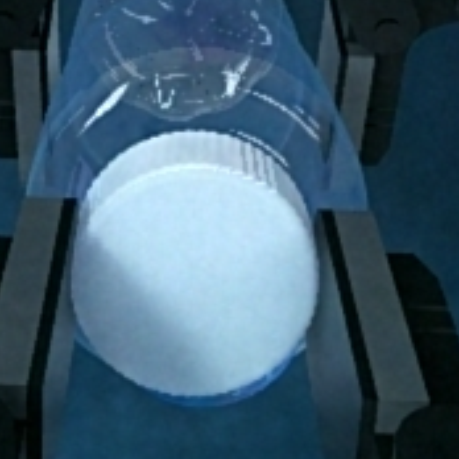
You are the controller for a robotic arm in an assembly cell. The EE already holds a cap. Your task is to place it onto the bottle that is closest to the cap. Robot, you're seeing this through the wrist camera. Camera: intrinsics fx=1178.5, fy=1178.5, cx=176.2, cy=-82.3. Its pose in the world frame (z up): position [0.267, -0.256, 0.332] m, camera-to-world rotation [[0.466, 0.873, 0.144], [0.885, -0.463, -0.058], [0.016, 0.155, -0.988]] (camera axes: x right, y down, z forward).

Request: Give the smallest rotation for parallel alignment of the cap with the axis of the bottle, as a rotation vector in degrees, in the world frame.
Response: [-1, -1, 0]
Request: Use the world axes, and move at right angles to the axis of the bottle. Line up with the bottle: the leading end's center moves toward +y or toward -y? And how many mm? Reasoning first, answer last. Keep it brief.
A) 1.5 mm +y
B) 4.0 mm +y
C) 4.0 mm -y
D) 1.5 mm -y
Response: Move to the right ≈ 0.7 mm, along [0.40, 0.92, 0.00]
Move further from the camera ≈ 11.6 mm, along [0.92, -0.40, 0.00]
y: 0.7 × 0.92 + 11.6 × -0.4 = -4.0 mm
Final answer: C
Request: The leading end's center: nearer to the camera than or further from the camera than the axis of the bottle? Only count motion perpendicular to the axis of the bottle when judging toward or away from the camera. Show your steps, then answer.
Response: Leading end at [193, 242], bottle at [203, 315]
Gap along the axis ≈ 2.3 mm
Pushed straight on, it lands at [192, 235]
Its miss has a component of 80.0 px nearer to the camera
Scale that way ≈ 6.92 px/mm
Offset = 80.0 / 6.92 = 11.6 mm
Final answer: nearer
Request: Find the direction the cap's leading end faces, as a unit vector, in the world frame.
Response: [-0.01, 0.01, -1.00]
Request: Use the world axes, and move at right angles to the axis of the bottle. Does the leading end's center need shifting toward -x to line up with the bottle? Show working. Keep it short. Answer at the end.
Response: Move to the right ≈ 0.7 mm, along [0.40, 0.92, 0.00]
Move further from the camera ≈ 11.6 mm, along [0.92, -0.40, 0.00]
x: 0.7 × 0.4 + 11.6 × 0.92 = 11.0 mm
Final answer: no
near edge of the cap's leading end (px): [184, 130]
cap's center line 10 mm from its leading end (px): [195, 278]
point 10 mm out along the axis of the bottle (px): [206, 353]
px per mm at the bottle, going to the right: 7.3
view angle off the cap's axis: 25°
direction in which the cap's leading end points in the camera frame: [-0.01, -0.17, 0.99]
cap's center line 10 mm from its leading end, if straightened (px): [195, 277]
